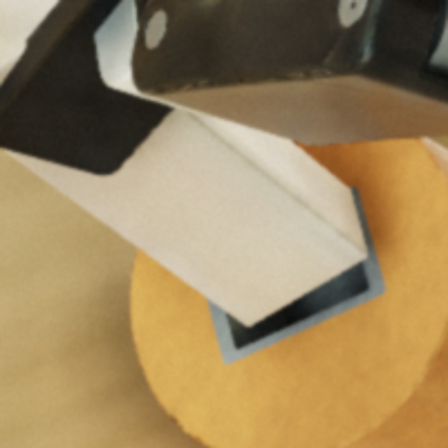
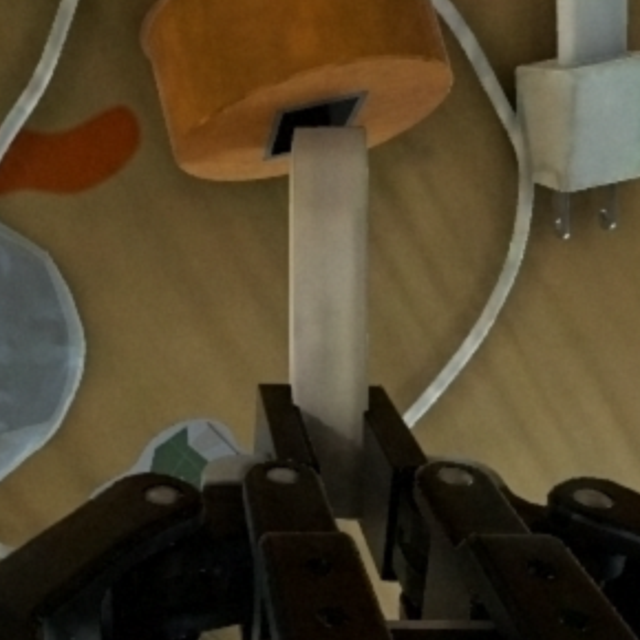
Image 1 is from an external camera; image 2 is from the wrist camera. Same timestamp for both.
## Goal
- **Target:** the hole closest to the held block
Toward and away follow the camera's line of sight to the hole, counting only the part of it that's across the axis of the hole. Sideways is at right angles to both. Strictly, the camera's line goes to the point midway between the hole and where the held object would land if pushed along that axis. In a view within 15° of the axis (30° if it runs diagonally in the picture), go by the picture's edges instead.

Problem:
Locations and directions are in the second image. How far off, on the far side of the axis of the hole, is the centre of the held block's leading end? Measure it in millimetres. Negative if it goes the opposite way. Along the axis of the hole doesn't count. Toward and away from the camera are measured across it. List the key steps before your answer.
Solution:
The second image: leading end at (325, 144), hole at (311, 128)
The first image: leading end at (300, 259), hole at (290, 275)
Let g be the gap along the axis, d the offset away from the second image's camera, and s the offset to the right in the second image
s ≈ 1.9 mm
In the second image it looks 4.0 mm out along the axis: 0.95 g + 0.32 d = 4.0
In the first image it looks -3.0 mm across the axis (down is positive): 0.87 d + 0.5 s = -3.0
Solving: g = 5.7 mm, d = -4.5 mm
Final answer: -4.5
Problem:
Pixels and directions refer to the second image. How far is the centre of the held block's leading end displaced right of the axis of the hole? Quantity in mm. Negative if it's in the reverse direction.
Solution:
1.9
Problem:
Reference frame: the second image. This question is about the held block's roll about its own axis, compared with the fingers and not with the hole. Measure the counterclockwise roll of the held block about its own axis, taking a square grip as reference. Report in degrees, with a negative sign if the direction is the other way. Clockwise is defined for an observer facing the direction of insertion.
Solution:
6
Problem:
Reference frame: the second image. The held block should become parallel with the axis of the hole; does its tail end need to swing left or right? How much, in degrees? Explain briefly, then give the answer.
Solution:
Leading end at (325, 144)
50 mm back along its center line: (325, 386)
If it were straight, that would be at (387, 379)
The difference has a component of 61.6 px left
At about 5.06 px/mm, that's 61.6 / 5.06 = 12.2 mm
Its tail end leans asin(12.2 / 50) = 14° that way, so its leading end points right
Final answer: 14 degrees right
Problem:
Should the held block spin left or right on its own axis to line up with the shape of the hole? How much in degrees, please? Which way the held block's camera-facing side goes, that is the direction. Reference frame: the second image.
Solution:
5 degrees right
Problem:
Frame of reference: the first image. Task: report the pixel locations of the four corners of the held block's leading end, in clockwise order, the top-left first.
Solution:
(231, 260), (351, 188), (370, 257), (248, 329)
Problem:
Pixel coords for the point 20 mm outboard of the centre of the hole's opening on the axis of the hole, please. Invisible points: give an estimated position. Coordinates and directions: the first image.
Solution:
(227, 244)
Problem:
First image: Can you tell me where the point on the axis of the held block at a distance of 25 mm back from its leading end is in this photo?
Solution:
(207, 187)
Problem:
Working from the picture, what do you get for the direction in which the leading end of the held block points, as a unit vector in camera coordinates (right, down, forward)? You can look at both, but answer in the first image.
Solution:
[0.53, 0.41, 0.75]
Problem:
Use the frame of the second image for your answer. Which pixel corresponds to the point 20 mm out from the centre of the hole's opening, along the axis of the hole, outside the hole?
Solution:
(335, 217)
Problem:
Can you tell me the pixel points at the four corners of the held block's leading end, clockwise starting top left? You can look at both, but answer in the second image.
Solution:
(293, 126), (367, 125), (353, 161), (289, 161)
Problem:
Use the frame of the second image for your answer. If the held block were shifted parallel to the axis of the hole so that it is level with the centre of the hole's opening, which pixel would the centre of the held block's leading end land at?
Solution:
(318, 118)
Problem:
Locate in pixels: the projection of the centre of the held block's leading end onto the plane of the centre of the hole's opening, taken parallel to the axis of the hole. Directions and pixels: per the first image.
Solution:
(317, 267)
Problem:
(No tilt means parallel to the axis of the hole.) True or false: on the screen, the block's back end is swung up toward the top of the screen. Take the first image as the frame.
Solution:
True
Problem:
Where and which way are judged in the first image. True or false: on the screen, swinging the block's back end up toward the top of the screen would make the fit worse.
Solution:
True
